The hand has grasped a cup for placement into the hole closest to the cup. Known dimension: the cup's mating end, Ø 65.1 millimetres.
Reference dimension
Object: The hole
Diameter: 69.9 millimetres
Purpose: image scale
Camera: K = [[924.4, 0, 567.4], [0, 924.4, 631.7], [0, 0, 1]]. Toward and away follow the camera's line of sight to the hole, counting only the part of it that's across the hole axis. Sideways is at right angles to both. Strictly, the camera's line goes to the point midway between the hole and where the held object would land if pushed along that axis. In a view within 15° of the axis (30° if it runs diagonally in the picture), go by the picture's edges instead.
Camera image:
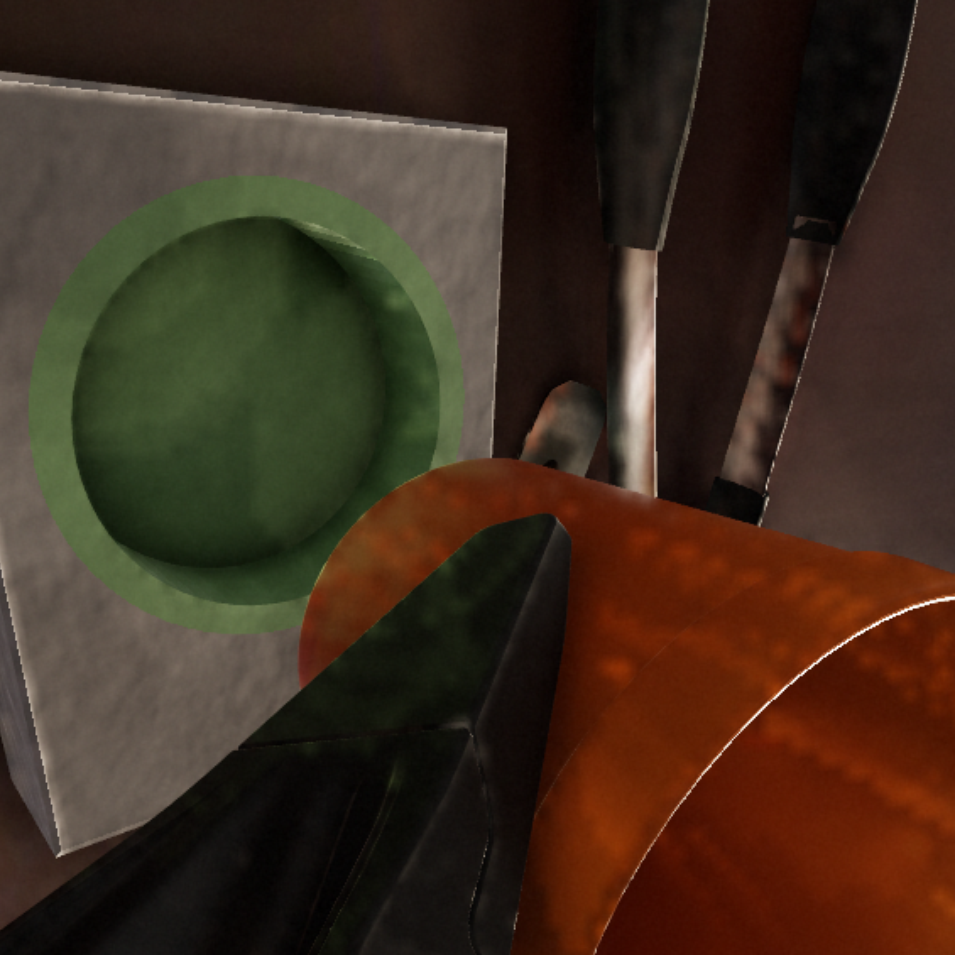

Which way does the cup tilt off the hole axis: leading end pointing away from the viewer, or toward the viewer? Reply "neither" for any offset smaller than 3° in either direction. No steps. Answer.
away

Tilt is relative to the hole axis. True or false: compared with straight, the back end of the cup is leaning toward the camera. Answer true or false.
true

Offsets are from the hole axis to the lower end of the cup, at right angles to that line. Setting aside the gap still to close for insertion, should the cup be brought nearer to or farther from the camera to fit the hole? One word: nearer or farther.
nearer
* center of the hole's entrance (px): [280, 426]
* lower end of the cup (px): [468, 631]
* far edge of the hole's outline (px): [410, 510]
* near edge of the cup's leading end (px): [326, 551]
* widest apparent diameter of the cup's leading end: 356 px
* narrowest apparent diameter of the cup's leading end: 283 px
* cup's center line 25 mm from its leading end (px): [546, 692]
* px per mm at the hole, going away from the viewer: 5.1
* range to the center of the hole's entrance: 18.0 cm
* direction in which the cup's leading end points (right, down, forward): [-0.56, -0.37, 0.74]
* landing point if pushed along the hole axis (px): [343, 549]
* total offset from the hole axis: 29.0 mm
